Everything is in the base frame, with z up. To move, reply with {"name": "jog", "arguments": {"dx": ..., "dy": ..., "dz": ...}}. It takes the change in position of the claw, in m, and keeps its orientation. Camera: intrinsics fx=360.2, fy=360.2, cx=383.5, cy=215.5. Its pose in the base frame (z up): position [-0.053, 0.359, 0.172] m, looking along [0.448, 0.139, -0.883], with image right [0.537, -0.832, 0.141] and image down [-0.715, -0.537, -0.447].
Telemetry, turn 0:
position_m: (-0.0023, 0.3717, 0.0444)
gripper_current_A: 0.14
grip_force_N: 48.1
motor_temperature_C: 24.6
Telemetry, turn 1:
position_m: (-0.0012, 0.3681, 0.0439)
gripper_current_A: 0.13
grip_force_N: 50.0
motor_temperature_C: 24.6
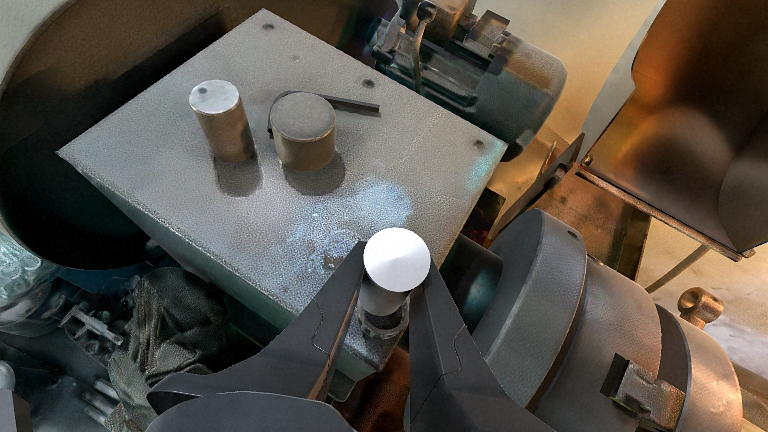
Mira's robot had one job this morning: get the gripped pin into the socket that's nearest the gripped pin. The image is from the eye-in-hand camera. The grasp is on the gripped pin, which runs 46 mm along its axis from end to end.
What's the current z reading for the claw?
0.0439 m

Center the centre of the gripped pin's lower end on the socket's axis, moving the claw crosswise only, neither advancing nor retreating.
{"name": "jog", "arguments": {"dx": -0.0019, "dy": -0.0047, "dz": 0.0000}}

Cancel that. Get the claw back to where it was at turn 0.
{"name": "jog", "arguments": {"dx": -0.0011, "dy": 0.0036, "dz": 0.0005}}
